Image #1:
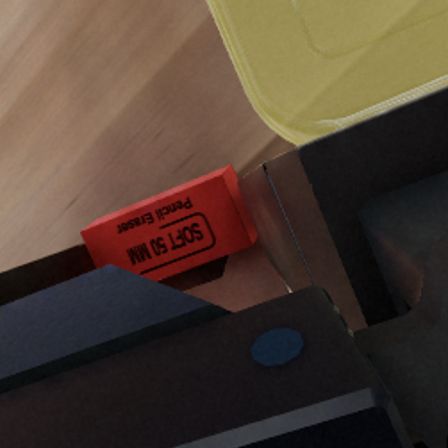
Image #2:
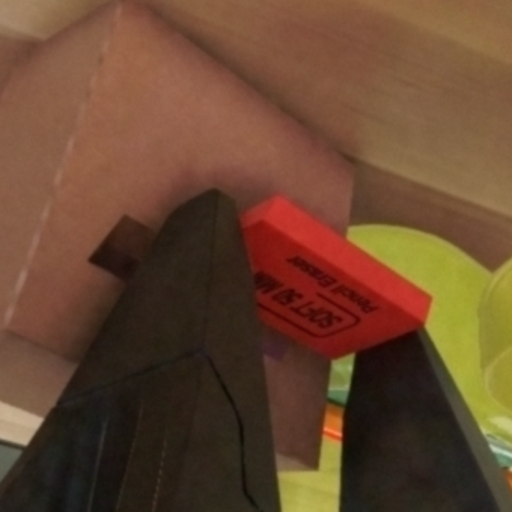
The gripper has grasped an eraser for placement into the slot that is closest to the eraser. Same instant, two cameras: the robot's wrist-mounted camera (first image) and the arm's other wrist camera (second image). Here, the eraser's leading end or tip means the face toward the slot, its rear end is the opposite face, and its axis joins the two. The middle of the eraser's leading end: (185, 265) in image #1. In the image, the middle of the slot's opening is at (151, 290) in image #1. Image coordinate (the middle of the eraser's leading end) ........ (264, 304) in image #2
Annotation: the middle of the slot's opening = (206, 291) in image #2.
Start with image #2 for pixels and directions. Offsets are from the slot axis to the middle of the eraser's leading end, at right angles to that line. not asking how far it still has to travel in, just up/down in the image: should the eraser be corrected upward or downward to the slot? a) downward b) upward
b

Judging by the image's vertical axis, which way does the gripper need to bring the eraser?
Up

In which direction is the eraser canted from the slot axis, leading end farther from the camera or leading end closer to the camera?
closer

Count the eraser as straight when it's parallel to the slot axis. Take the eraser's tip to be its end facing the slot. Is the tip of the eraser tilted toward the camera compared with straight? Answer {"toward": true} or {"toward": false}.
{"toward": true}

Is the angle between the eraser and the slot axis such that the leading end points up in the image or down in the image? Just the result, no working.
down

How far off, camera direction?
10.6 mm too far from the camera.

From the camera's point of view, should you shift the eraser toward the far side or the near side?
The near side

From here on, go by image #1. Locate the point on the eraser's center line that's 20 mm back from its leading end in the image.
(155, 198)

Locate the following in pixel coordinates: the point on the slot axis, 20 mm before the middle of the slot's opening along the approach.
(120, 230)

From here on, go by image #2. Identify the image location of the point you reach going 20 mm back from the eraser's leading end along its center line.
(356, 262)

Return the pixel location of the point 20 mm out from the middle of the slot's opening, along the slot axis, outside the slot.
(295, 271)

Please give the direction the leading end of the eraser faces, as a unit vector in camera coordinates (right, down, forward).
[-0.73, 0.47, 0.50]

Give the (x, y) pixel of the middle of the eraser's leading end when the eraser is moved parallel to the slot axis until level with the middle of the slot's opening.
(254, 306)

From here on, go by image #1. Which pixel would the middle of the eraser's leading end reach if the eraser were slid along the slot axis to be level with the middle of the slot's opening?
(189, 272)
